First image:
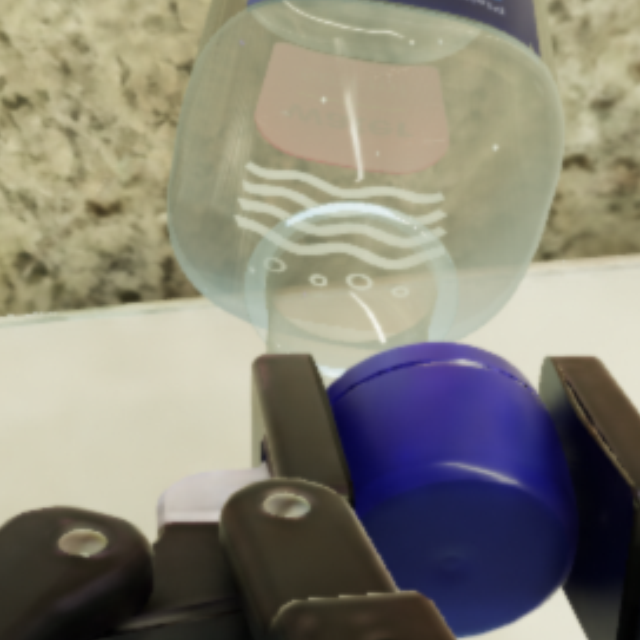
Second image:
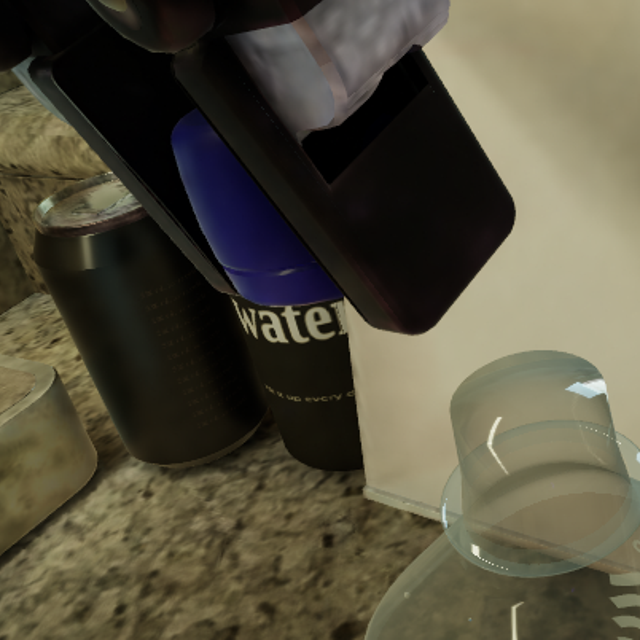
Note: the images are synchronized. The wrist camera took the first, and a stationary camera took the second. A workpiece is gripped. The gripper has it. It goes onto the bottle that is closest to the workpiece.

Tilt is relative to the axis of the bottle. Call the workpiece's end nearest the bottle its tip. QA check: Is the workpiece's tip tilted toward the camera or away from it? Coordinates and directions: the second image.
The tip is tilted 7° toward the camera.
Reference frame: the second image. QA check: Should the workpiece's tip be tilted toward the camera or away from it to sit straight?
The tip should be tilted 7° away from the camera.
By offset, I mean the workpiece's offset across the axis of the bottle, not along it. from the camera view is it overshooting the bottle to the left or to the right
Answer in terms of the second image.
to the left
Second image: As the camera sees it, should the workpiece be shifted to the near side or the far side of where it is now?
the far side
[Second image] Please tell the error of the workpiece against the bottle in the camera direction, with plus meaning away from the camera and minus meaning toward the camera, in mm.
-2.1 mm
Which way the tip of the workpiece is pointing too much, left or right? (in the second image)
It points too much to the right.
